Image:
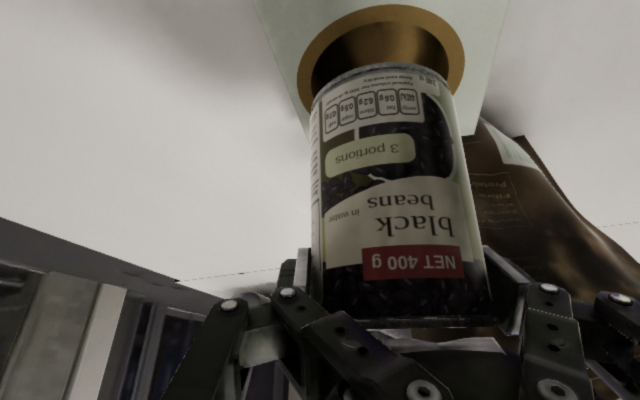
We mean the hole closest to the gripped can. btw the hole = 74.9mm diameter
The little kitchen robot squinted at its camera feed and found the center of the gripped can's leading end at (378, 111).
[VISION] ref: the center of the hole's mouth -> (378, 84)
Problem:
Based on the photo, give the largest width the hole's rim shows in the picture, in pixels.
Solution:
140
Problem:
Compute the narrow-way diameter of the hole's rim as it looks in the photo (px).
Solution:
105
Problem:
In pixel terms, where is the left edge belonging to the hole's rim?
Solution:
(313, 96)
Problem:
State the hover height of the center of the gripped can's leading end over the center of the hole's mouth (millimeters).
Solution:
20
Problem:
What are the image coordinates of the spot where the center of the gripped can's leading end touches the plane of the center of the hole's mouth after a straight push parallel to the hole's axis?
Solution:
(375, 84)
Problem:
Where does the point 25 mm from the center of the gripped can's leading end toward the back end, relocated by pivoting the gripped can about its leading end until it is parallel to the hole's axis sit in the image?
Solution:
(383, 149)
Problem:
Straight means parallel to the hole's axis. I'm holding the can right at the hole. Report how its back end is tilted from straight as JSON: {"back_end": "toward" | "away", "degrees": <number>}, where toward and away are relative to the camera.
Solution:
{"back_end": "away", "degrees": 9}
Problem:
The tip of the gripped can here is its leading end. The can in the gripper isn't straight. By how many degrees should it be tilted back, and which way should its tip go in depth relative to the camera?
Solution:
9°, tip away from the camera
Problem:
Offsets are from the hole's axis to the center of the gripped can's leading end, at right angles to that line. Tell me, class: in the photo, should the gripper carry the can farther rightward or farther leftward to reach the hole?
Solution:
It should carry it farther rightward.
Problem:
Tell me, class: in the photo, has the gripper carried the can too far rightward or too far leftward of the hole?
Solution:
It has carried it too far leftward.
